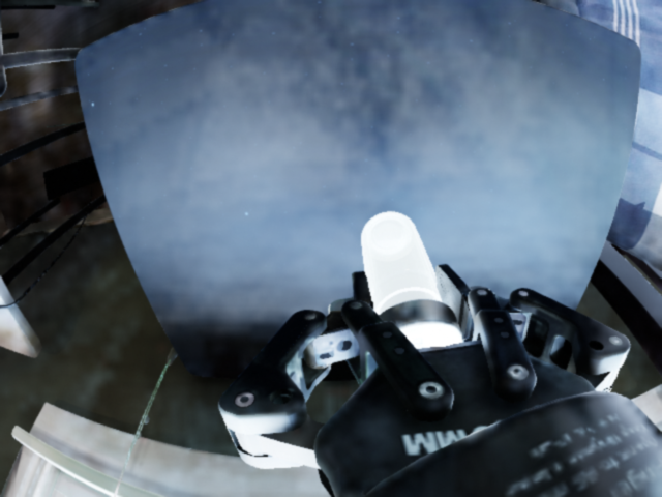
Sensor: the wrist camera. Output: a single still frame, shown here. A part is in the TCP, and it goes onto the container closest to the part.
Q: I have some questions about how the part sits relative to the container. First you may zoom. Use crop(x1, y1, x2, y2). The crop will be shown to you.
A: crop(320, 230, 480, 390)
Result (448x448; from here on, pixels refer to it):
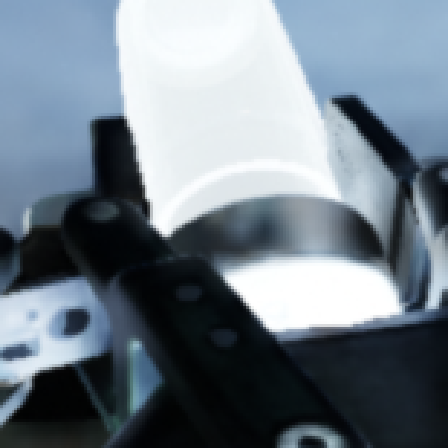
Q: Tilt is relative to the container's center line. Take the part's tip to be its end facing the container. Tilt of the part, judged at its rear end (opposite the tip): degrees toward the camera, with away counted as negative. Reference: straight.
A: -6°
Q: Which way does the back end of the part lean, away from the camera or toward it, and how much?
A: Away from the camera, 6 degrees.
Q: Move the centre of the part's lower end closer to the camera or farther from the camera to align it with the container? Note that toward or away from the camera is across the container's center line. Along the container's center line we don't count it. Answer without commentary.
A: Farther
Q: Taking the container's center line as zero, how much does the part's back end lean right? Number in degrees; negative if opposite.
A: 1
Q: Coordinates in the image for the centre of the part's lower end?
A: (258, 278)
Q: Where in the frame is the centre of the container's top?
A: (250, 236)
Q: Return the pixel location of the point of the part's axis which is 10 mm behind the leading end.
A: (269, 325)
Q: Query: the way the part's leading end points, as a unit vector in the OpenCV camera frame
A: [-0.01, -0.60, 0.80]
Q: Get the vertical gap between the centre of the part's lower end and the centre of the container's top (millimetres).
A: 17 mm
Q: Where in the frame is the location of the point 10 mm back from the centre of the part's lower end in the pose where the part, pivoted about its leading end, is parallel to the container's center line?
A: (268, 321)
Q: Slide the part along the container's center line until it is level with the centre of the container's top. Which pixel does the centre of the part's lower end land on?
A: (243, 213)
